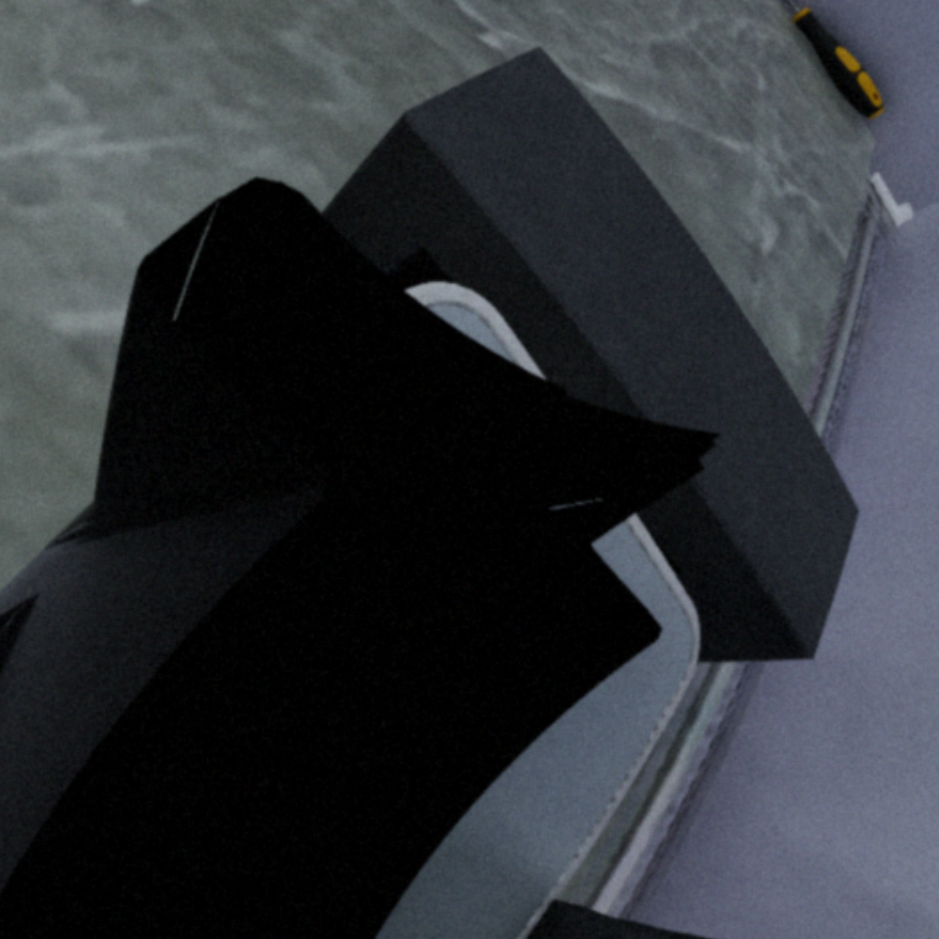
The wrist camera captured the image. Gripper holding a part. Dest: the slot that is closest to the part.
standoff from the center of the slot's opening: 15 mm
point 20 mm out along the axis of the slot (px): [450, 518]
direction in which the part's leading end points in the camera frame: [0.58, -0.71, 0.40]
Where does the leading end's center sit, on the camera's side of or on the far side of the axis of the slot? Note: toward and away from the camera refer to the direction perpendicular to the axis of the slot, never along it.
camera's side
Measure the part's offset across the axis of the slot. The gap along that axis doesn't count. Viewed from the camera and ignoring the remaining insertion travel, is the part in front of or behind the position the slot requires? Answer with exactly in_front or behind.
in_front
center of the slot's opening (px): [515, 437]
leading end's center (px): [552, 476]
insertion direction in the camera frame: [0.56, -0.65, 0.51]
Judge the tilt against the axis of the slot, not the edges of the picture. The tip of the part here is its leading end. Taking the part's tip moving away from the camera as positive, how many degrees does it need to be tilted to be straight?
7°
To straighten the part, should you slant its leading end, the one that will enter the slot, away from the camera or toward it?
away
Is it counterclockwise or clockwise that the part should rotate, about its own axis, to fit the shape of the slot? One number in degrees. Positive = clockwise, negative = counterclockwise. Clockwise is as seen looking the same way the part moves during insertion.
-10
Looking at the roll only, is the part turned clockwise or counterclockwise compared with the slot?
clockwise
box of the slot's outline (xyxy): [346, 239, 682, 585]
